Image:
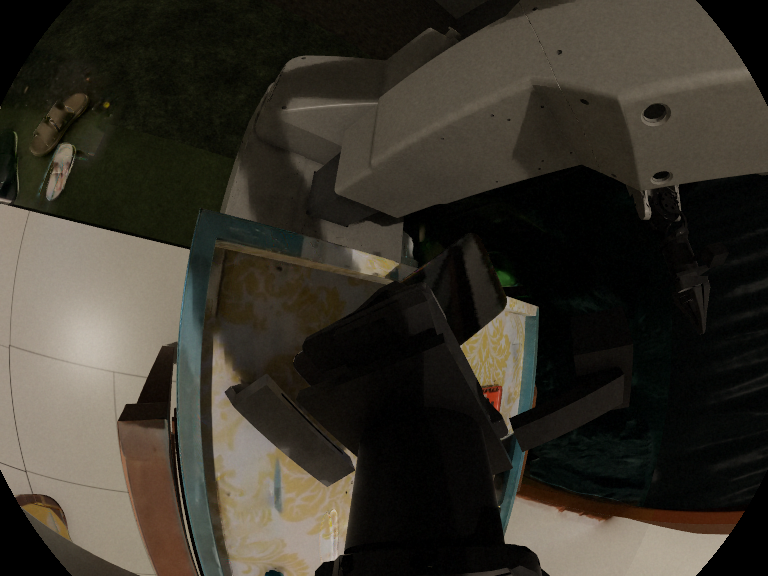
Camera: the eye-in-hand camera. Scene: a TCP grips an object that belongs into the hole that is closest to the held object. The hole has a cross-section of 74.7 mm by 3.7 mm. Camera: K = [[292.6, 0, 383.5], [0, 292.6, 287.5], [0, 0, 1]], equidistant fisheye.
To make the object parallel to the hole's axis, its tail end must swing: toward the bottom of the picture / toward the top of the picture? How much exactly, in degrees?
up, 1°
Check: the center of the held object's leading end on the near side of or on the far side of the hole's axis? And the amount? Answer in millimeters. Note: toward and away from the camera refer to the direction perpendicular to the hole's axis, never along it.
Unclear from this view: somewhere between 6 mm to the near side and 5 mm to the far side. I'd look again from closer, or from another side.
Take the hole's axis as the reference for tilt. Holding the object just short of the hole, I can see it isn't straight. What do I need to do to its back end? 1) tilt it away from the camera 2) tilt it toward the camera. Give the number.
1
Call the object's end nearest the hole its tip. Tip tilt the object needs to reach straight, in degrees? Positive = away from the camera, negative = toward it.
-4°
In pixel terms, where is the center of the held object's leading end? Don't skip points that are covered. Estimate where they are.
(319, 395)
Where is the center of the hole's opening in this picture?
(314, 427)
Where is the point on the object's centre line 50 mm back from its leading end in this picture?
(374, 357)
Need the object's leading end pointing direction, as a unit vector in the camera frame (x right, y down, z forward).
[-0.81, 0.57, -0.10]
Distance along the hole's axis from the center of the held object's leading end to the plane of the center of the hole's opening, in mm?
17 mm
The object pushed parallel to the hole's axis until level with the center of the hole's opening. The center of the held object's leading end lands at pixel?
(301, 407)
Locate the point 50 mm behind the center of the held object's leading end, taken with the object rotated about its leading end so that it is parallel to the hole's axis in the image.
(374, 357)
